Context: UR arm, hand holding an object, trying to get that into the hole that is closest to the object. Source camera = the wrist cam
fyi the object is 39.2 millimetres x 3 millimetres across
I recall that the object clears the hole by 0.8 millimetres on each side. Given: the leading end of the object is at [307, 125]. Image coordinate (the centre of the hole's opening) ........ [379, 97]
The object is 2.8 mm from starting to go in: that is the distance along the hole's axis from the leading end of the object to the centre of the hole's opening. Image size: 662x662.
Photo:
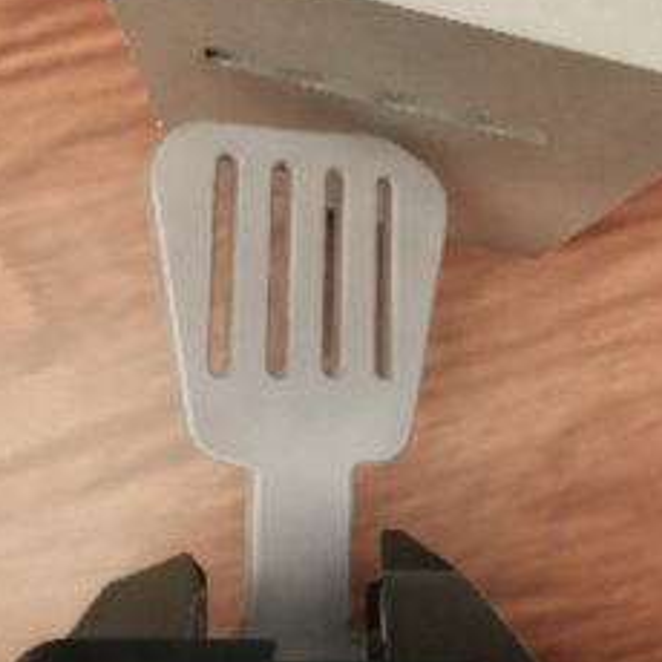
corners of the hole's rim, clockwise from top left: [203, 46], [558, 135], [548, 146], [206, 60]
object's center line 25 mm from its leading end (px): [302, 332]
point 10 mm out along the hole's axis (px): [359, 181]
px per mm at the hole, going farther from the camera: 2.9
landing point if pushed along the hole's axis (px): [312, 104]
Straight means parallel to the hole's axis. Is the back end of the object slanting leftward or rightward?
It slants rightward.
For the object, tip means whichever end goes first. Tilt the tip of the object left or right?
Right
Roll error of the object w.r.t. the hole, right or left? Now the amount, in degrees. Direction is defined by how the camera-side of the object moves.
23.8 deg right
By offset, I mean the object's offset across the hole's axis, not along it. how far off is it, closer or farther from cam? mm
farther, 8.5 mm
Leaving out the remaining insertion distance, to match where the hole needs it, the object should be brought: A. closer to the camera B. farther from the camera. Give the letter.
A
